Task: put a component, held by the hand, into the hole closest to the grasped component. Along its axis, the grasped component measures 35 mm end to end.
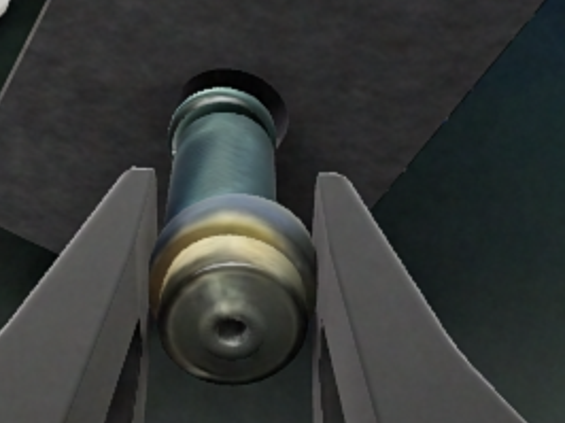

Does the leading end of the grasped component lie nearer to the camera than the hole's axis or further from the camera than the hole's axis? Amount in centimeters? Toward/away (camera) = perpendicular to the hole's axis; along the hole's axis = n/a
Nearer, 0.24 cm

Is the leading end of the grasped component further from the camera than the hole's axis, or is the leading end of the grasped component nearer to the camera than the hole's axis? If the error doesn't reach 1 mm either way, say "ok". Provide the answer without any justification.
Nearer

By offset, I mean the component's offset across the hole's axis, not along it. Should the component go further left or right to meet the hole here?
right

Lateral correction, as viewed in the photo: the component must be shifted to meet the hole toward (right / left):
Right

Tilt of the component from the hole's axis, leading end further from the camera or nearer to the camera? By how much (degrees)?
Further, 11.6 degrees

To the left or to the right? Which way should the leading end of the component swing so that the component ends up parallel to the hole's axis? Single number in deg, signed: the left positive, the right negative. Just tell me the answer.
-6.7

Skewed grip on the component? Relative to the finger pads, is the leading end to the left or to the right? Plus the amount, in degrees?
Left, 0.9 degrees

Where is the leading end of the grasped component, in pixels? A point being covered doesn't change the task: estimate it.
(222,134)

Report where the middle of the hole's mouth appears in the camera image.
(232,115)

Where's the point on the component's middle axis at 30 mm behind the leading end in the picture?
(215,296)

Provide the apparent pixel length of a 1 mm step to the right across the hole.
7.1

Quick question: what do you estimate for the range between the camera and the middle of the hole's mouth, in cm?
13.8 cm

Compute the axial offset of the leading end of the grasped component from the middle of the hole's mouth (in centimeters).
0.66 cm

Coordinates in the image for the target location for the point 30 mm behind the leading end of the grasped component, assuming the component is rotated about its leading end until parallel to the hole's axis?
(170,331)

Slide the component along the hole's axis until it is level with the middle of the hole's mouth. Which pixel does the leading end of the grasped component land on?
(230,101)
